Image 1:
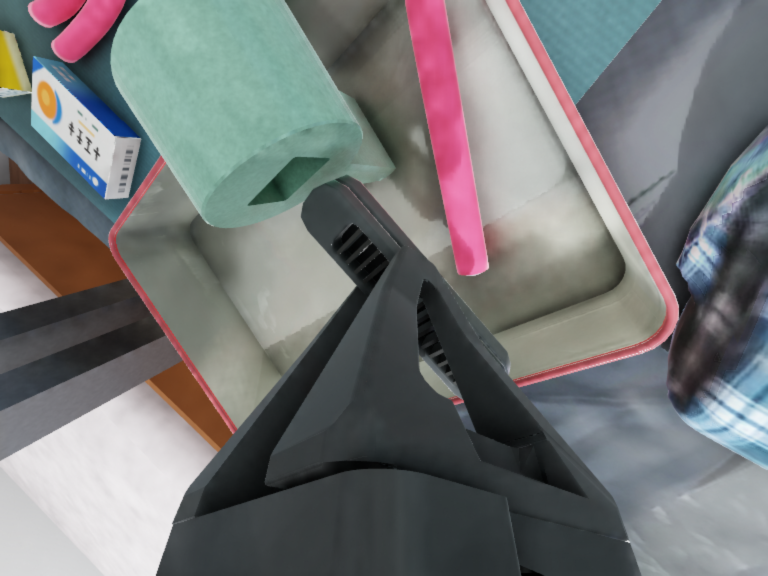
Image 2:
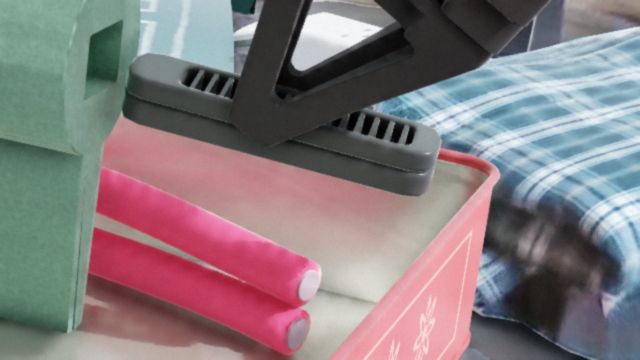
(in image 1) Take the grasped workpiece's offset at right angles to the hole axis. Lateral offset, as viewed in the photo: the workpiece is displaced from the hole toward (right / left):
Right
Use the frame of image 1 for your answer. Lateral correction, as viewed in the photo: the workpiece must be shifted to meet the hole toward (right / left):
Left
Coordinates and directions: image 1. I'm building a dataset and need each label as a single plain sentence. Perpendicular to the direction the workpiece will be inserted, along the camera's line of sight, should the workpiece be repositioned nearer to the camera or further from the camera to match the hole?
It should be repositioned nearer to the camera.
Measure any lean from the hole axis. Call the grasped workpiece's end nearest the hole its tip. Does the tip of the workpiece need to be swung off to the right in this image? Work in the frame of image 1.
Yes.
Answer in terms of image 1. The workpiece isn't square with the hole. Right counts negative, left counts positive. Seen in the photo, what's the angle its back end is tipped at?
-9.8°
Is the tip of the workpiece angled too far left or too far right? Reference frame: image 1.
Too far left
